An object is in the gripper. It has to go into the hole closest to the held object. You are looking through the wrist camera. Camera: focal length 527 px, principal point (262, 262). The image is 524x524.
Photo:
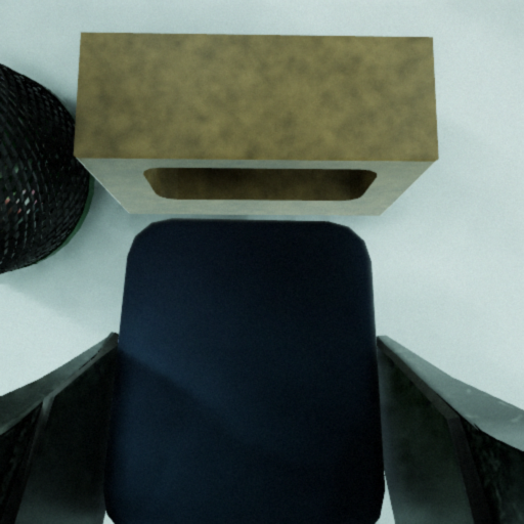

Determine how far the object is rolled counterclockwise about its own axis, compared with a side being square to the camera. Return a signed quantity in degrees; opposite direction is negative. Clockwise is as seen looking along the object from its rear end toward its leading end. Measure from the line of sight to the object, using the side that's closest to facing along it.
0
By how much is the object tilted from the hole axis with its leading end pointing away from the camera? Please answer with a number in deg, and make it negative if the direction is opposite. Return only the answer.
11
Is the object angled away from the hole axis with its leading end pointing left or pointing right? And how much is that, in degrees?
Right, 1°
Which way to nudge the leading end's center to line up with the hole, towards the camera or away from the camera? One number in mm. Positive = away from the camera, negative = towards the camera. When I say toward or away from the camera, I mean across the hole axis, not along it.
8.4
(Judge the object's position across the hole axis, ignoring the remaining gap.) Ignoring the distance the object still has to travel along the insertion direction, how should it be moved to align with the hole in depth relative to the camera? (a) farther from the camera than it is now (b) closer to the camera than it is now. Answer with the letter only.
a
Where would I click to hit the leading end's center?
(250, 234)
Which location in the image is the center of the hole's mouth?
(260, 185)
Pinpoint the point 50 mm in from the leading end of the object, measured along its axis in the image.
(246, 410)
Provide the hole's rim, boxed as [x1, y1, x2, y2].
[138, 167, 382, 200]
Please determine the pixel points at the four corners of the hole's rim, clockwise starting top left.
(138, 167), (382, 169), (358, 200), (159, 199)
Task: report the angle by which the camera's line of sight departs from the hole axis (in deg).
73°
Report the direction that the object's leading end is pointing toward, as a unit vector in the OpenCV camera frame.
[0.01, -0.94, 0.33]
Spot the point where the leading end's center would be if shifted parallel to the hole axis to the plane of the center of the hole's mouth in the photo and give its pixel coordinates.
(251, 177)
